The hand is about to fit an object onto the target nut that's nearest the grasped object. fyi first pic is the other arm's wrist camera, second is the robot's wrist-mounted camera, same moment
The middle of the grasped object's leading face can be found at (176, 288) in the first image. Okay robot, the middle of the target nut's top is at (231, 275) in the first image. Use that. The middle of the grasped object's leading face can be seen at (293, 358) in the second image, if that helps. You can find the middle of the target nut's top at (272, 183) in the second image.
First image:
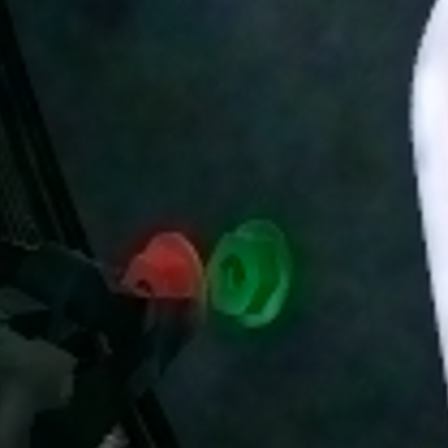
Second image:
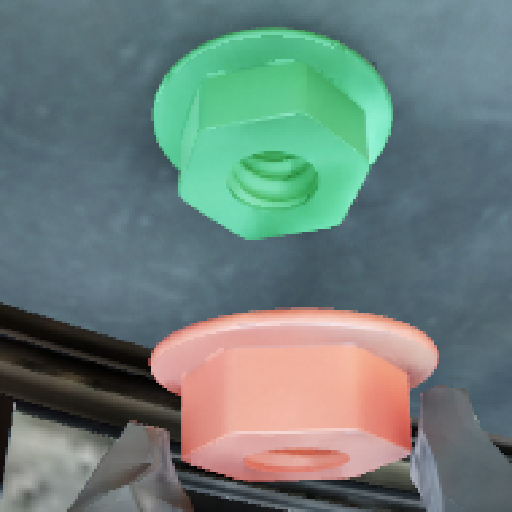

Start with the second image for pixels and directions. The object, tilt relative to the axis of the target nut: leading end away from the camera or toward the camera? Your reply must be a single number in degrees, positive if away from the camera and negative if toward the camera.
-12
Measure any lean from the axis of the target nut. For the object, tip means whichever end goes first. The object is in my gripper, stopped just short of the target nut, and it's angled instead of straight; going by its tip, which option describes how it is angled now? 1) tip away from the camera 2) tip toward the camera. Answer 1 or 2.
2
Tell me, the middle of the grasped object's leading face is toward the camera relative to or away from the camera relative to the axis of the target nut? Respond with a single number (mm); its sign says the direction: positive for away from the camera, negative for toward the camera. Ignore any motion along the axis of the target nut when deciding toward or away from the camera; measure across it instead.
2
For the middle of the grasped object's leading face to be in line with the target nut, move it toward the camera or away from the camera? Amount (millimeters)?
2 mm toward
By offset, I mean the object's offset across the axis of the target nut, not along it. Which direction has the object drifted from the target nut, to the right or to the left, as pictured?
It has drifted to the right.
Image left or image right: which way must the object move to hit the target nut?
Image left
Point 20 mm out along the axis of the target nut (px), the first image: (188, 277)
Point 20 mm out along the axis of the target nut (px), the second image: (273, 305)
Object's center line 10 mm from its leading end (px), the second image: (295, 437)
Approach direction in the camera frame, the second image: [-0.01, -0.66, 0.75]
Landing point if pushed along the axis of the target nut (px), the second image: (290, 193)
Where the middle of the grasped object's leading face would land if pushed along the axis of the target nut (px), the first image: (233, 284)
